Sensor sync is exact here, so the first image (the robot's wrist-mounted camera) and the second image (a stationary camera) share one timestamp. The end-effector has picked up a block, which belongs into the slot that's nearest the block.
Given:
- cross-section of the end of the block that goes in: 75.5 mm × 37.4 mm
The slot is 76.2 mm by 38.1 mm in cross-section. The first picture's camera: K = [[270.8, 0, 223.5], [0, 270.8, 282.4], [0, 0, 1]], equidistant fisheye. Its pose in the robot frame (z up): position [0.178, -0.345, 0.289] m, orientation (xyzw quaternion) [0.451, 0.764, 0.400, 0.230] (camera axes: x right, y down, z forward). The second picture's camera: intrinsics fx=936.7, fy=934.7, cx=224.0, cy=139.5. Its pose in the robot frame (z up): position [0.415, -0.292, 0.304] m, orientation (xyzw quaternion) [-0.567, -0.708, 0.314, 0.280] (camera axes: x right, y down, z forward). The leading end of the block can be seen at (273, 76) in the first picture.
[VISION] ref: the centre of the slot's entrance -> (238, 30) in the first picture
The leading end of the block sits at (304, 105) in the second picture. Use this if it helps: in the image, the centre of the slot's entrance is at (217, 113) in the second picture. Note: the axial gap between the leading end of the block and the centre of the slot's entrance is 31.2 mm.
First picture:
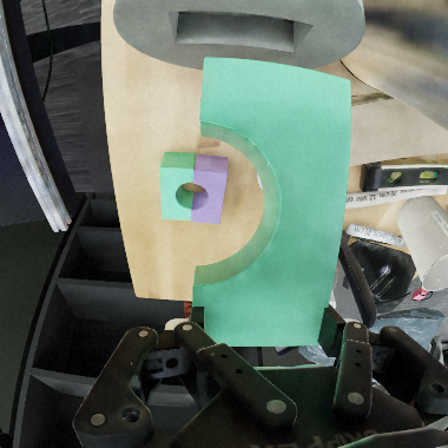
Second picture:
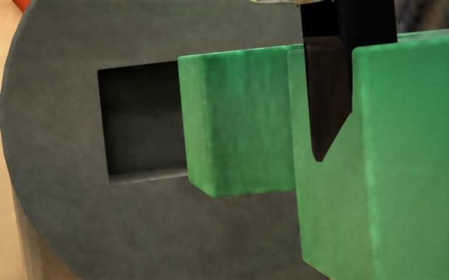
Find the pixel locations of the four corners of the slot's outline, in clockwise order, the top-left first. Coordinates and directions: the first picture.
(166, 11), (314, 25), (294, 52), (175, 43)
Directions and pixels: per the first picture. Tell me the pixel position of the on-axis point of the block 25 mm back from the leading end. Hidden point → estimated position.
(271, 116)
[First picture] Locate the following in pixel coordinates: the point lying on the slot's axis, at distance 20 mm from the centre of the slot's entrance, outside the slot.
(237, 57)
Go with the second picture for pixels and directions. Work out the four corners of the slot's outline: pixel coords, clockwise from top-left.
(95, 68), (322, 44), (332, 155), (109, 186)
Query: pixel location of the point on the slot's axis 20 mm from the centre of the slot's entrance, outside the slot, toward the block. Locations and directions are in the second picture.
(231, 117)
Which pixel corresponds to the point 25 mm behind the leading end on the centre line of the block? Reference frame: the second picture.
(331, 109)
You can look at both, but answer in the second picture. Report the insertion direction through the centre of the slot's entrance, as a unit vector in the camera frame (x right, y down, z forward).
[-0.22, -0.09, 0.97]
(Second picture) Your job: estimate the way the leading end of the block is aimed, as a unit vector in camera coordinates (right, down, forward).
[-0.21, -0.08, 0.97]
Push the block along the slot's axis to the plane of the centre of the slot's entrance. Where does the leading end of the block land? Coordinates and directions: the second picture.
(276, 100)
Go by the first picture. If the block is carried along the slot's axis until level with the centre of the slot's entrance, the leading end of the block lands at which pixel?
(274, 33)
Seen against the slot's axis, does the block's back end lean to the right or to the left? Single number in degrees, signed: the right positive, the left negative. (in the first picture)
0
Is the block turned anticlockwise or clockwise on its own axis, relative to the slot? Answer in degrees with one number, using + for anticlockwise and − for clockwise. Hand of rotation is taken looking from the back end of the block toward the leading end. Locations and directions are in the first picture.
0
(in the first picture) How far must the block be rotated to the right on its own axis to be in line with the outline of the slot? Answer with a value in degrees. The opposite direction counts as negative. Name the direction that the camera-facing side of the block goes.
0
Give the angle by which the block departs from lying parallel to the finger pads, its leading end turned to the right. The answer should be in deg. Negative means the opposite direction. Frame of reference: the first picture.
0
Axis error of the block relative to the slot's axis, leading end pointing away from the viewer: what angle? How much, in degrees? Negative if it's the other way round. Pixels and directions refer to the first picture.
+1
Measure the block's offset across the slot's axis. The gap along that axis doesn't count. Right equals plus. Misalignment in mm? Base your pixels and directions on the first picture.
20 mm
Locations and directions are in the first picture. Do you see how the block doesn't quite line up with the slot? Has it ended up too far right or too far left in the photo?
It's ended up too far right.
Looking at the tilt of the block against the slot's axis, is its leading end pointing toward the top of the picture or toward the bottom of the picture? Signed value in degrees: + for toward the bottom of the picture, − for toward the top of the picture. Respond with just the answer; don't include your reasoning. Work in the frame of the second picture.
+1
